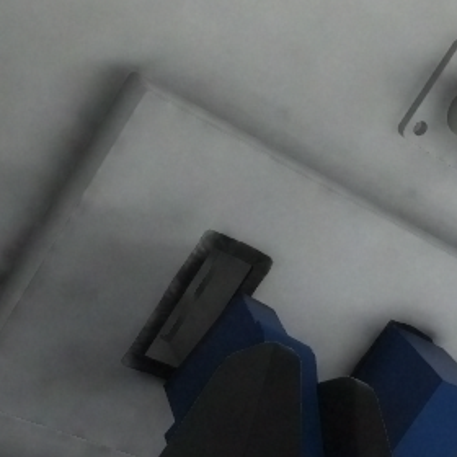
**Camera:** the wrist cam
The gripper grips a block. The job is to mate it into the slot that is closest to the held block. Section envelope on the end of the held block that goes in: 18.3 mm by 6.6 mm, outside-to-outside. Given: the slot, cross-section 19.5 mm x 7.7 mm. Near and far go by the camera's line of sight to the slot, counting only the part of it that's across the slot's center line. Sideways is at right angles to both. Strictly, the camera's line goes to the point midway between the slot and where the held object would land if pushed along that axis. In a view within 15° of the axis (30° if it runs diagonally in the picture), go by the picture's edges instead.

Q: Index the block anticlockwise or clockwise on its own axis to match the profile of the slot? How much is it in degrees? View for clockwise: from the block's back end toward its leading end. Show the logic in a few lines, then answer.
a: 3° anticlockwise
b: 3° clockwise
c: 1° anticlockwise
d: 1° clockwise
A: Across its leading end, its midline runs from [180, 393] to [257, 300]
Matched to the slot, that would run from [183, 395] to [254, 298]
So it's rolled about 3° clockwise
So: a
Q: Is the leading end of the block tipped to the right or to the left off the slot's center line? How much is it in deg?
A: right, 5°
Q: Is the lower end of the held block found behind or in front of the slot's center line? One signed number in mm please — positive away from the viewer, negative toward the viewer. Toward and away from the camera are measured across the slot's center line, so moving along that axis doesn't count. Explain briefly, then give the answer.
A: Leading end at [218, 347], slot at [199, 311]
Gap along the axis ≈ 4.1 mm
Pushed straight in, it lands at [209, 333]
Its miss has a component of 23.6 px away from the viewer
Scale that way ≈ 5.61 px/mm
Offset = 23.6 / 5.61 = 4.2 mm
So: 4.2
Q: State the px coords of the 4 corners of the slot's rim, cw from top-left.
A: [213, 246], [255, 266], [185, 373], [142, 357]
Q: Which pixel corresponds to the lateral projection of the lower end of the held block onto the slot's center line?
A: [207, 326]
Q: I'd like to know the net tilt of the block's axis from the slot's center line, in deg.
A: 5°
